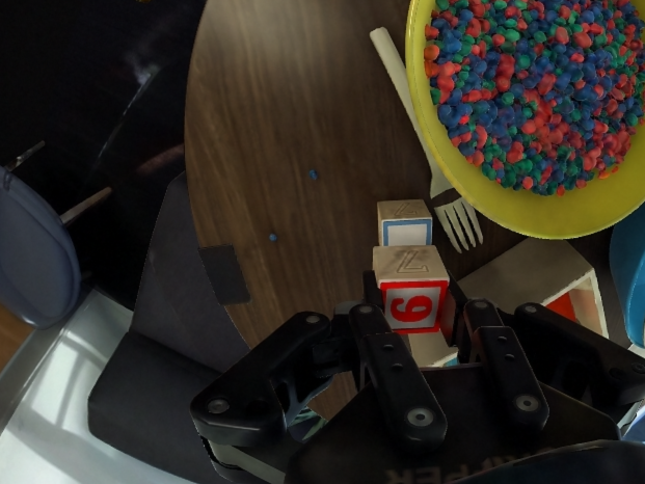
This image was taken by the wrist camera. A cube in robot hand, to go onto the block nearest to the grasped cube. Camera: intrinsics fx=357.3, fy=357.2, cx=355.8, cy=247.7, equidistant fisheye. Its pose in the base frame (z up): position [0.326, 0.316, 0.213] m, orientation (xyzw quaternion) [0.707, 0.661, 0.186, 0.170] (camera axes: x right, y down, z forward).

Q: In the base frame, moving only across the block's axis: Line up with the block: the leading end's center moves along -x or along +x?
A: +x
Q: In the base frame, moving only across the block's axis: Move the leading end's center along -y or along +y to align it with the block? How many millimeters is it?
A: +y, 8.3 mm
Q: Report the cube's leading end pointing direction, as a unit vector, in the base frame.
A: [0.00, 0.00, -1.00]
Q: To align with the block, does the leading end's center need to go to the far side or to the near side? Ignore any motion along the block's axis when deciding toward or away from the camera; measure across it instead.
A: far side
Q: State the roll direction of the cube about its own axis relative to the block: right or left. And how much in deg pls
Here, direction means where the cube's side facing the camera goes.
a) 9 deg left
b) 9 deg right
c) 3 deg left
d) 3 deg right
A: d
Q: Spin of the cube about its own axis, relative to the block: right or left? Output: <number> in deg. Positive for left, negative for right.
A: -3
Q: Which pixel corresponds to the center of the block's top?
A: (407, 242)
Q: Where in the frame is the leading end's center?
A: (402, 271)
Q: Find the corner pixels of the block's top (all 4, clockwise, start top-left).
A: (382, 222), (432, 219), (430, 261), (383, 265)
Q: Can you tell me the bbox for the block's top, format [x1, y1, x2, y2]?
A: [382, 219, 432, 265]
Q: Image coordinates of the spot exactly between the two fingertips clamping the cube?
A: (404, 286)
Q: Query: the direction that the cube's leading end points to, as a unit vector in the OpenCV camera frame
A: [-0.03, -0.49, 0.87]
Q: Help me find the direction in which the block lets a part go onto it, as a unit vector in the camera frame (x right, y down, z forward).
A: [-0.04, -0.49, 0.87]
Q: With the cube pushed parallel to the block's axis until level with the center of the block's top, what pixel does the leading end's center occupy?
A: (393, 239)
